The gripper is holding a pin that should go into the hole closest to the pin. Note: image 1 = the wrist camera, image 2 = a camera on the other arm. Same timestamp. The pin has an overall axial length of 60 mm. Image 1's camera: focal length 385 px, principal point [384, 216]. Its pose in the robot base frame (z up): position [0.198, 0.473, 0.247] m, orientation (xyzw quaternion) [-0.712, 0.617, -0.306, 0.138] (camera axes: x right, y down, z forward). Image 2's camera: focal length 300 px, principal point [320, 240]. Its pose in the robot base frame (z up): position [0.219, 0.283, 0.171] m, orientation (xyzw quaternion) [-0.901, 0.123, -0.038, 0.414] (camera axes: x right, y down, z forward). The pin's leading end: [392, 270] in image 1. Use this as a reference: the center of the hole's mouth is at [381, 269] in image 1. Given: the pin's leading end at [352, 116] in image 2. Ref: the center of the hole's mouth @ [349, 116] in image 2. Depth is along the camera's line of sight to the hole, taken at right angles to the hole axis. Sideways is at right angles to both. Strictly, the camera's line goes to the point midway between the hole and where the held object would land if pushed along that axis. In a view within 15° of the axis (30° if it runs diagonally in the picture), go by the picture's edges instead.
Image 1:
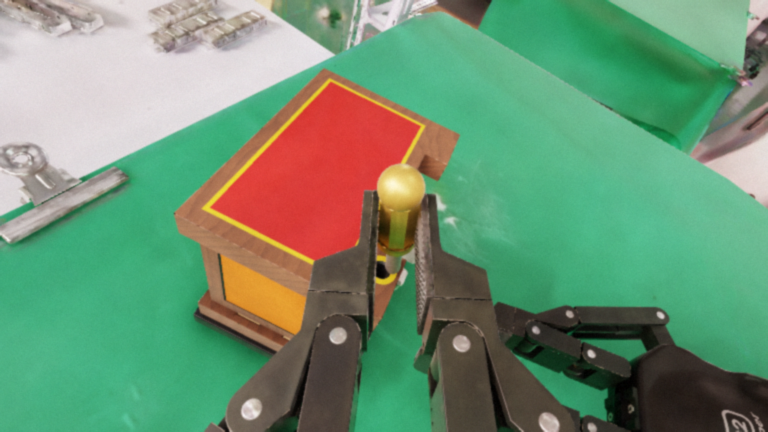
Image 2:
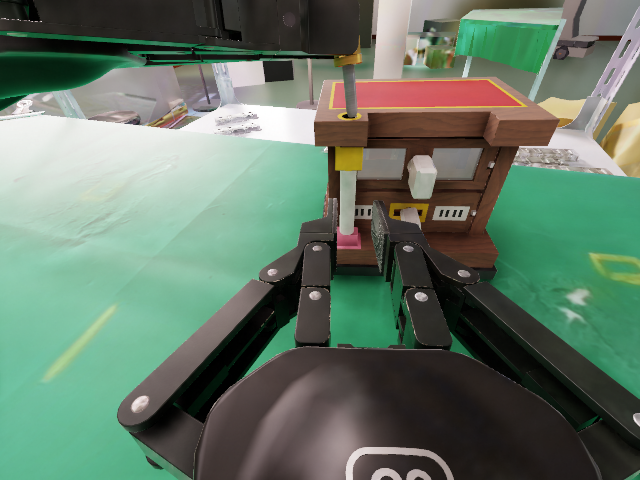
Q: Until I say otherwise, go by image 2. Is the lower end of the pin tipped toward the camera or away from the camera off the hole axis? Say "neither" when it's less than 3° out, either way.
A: toward
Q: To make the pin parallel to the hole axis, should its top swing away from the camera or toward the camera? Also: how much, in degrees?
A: toward, 12°
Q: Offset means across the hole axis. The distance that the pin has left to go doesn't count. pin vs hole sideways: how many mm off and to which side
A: 1.7 mm, right
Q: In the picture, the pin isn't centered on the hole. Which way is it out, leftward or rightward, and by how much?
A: Rightward, 1.7 mm
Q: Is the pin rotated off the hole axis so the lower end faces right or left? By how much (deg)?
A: right, 7°
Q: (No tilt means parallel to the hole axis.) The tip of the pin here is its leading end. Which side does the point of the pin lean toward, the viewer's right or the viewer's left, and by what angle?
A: The viewer's right, 7°
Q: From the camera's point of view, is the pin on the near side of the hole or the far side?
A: The near side.
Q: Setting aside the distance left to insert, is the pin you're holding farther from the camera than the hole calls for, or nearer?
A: Nearer
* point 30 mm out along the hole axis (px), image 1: [404, 228]
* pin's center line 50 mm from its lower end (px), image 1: [400, 194]
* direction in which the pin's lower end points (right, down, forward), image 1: [-0.03, 0.56, 0.83]
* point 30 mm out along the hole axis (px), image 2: [351, 52]
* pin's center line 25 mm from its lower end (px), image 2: [347, 62]
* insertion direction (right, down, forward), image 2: [0.03, 0.76, 0.65]
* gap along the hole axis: 1.0 mm
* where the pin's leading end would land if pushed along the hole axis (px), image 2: [352, 118]
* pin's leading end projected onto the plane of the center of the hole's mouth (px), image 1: [391, 271]
